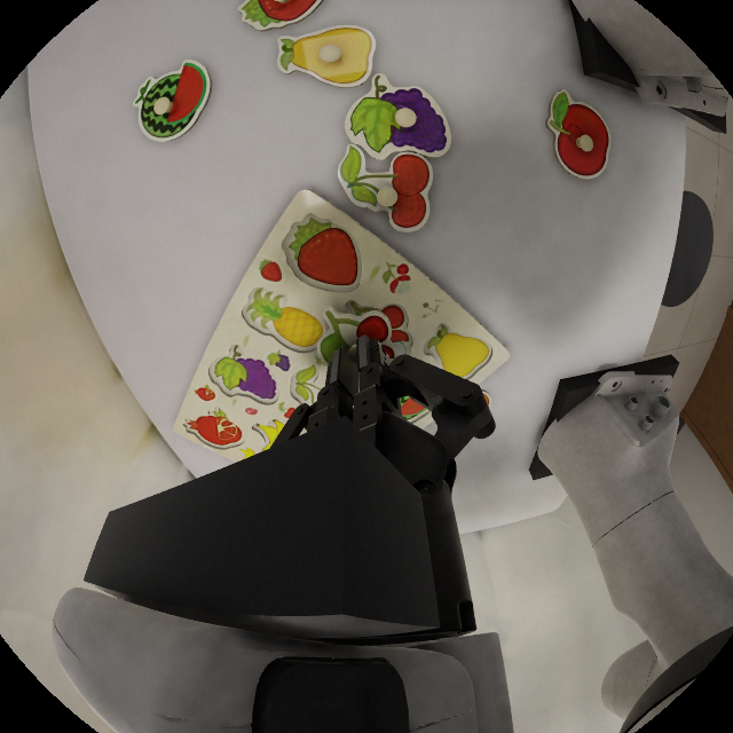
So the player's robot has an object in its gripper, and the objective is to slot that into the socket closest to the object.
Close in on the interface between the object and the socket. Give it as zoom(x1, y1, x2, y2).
zoom(250, 250, 430, 430)
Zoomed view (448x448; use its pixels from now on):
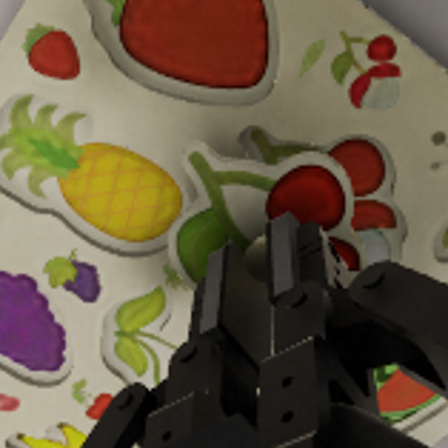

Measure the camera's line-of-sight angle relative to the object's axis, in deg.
30

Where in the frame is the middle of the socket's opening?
(316, 223)

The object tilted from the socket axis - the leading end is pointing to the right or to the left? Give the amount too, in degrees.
2 degrees right

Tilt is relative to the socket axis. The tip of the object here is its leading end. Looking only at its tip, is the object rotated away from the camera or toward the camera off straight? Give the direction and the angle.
Away from the camera, 4°

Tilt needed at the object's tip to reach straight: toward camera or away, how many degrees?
Toward, 4°

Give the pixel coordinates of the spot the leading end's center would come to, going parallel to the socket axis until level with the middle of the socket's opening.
(268, 206)

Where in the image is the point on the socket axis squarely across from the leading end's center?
(322, 269)

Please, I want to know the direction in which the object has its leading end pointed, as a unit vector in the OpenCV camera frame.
[0.00, -0.55, 0.84]

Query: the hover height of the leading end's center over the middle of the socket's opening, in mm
25.1

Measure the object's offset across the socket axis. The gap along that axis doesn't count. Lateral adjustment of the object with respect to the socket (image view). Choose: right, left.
Right

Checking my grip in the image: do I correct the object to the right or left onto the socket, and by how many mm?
Right, 14.9 mm

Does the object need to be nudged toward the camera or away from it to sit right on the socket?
Away from it

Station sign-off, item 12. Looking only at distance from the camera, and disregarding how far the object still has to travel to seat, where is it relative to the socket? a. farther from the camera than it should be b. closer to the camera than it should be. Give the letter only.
b

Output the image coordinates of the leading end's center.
(269, 251)

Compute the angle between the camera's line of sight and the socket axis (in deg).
32
